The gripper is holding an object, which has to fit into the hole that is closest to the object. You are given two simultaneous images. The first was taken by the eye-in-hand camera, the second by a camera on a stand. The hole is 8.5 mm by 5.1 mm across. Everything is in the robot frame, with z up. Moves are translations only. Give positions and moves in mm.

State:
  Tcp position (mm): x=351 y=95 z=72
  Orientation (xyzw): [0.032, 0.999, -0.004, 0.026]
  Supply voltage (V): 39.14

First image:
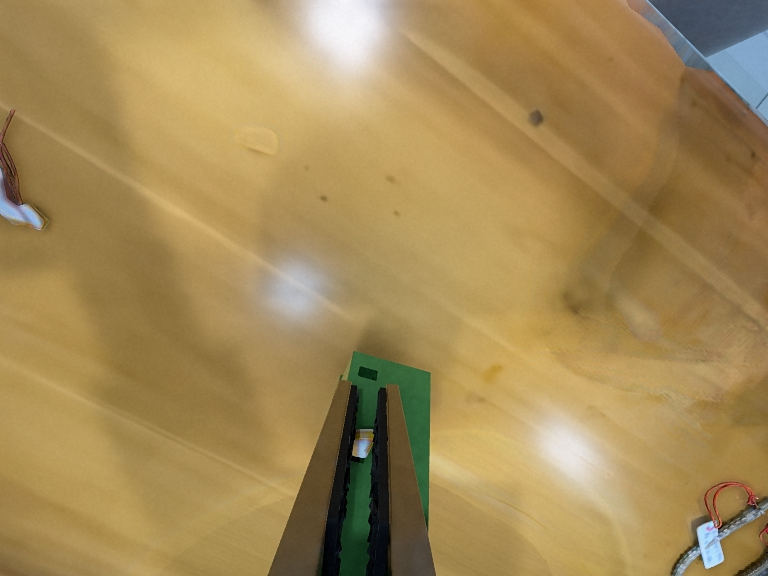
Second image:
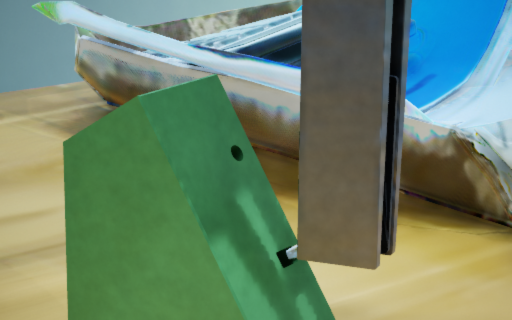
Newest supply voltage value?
39.14 V

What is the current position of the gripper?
x=351 y=95 z=72
